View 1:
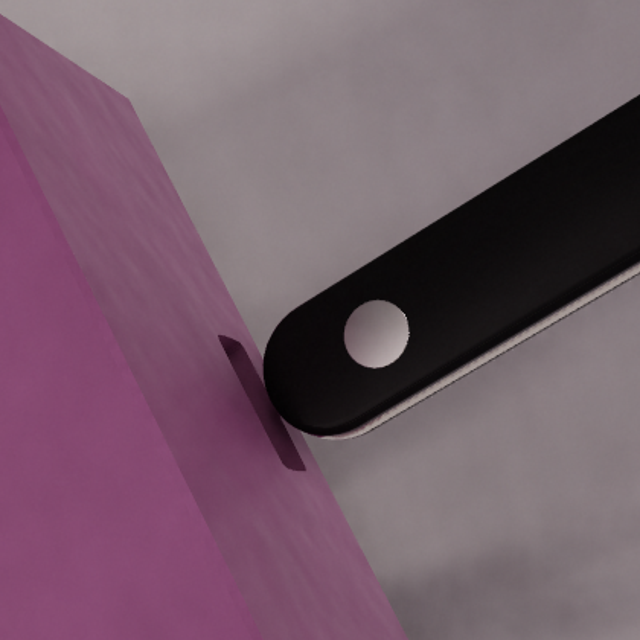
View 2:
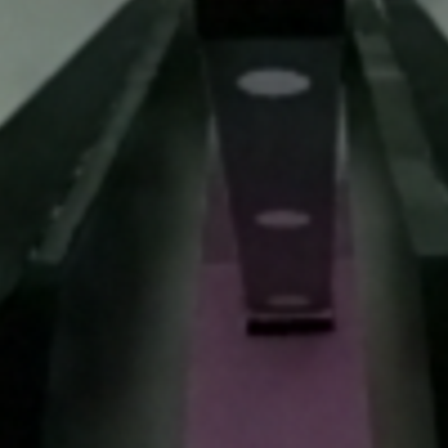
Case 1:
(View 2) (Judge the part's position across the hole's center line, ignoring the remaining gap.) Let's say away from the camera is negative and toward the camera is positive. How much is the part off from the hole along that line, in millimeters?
-2 mm
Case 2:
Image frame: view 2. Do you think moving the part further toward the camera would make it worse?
No
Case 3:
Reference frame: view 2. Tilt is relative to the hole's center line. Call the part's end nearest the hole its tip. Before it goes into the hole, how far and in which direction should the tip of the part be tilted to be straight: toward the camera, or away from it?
3° toward the camera
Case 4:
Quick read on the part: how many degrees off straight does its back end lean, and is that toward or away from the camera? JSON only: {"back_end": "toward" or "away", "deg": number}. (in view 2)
{"back_end": "toward", "deg": 3}
